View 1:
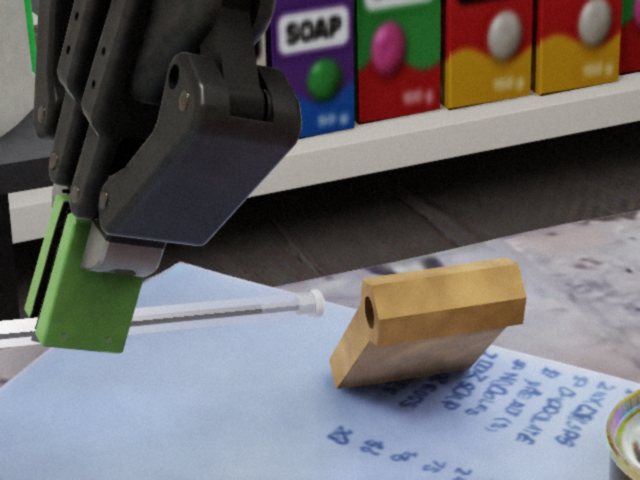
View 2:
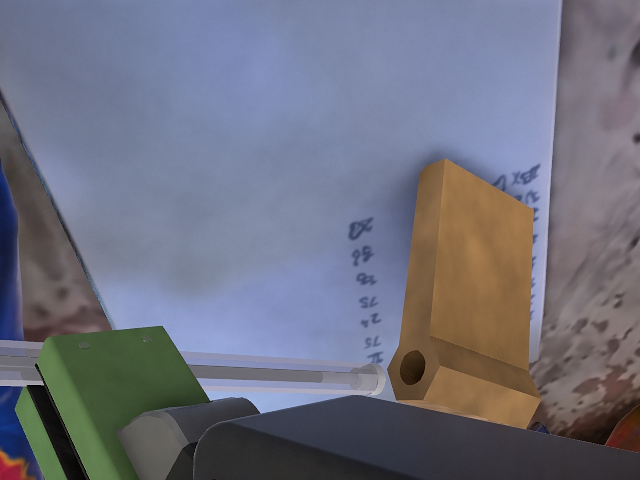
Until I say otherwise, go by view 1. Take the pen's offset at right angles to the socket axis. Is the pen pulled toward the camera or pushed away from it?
pulled
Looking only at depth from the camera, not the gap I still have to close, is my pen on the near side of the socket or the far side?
It's on the near side.
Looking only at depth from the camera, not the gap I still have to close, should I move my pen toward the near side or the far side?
Toward the far side.
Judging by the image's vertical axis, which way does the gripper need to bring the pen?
Down
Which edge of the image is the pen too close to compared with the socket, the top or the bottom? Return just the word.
top
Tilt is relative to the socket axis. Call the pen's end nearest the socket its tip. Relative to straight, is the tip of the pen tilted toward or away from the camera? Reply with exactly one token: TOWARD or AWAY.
AWAY
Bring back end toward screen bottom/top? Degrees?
Toward screen bottom, 3°
